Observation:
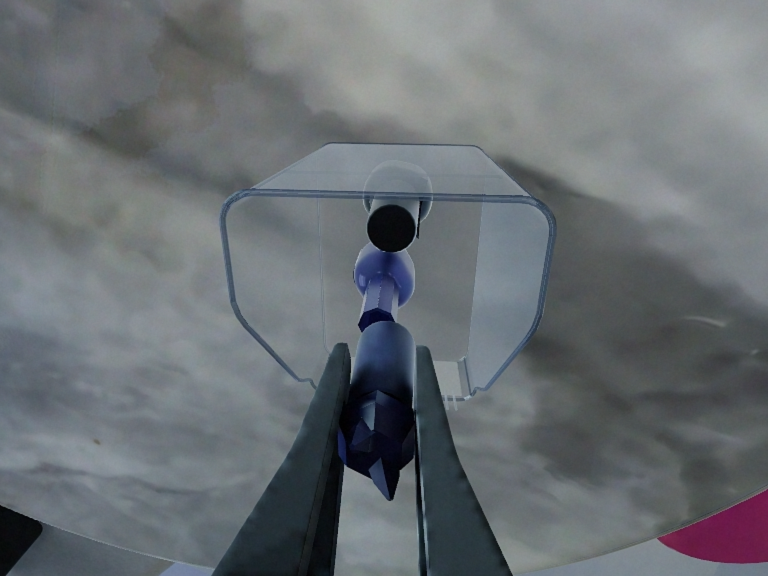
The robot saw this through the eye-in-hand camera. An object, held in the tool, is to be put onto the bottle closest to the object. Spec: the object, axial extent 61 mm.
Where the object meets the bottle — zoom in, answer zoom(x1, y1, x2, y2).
zoom(270, 230, 500, 460)
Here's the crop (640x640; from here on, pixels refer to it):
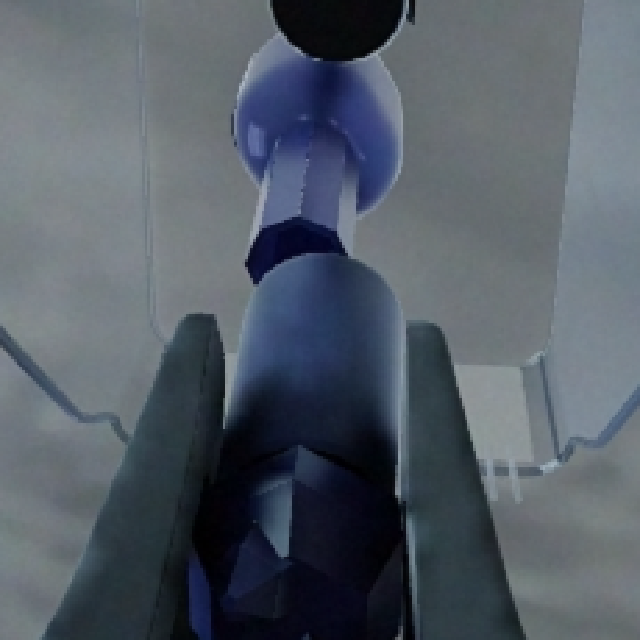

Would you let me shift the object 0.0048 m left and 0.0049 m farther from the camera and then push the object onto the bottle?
Yes. It's already straight, so go ahead.

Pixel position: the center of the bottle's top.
[298, 265]

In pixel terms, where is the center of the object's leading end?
[324, 323]

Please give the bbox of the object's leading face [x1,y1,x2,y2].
[246, 252, 403, 390]

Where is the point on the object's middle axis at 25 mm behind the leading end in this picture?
[311, 433]

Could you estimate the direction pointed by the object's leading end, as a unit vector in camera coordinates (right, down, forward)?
[0.06, -0.37, 0.93]

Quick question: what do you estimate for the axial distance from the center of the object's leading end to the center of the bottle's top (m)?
0.0235

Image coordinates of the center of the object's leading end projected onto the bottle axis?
[283, 349]
